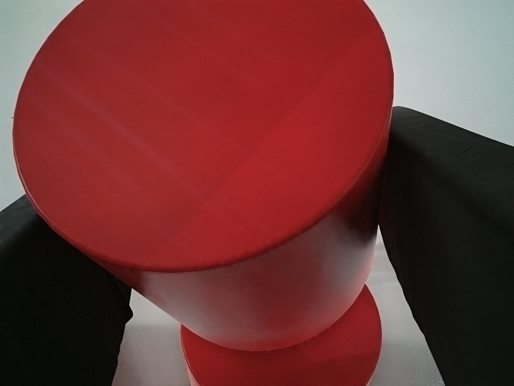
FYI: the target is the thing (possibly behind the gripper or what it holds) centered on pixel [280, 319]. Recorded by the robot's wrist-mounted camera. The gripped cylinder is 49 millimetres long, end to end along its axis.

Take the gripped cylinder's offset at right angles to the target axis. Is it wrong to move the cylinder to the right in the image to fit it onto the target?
No
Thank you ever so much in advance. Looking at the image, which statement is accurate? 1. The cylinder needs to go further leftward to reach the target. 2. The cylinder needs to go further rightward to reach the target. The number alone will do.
2
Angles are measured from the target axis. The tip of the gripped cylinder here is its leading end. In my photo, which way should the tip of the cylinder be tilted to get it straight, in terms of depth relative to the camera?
Toward the camera
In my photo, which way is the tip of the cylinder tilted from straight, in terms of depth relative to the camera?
Away from the camera
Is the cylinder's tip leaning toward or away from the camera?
It's leaning away from the camera.
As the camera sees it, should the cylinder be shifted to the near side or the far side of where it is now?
the near side
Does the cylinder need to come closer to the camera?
Yes.
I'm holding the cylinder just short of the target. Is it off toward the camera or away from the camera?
It's off away from the camera.
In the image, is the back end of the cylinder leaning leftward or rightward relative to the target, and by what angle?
Leftward, 8.4°
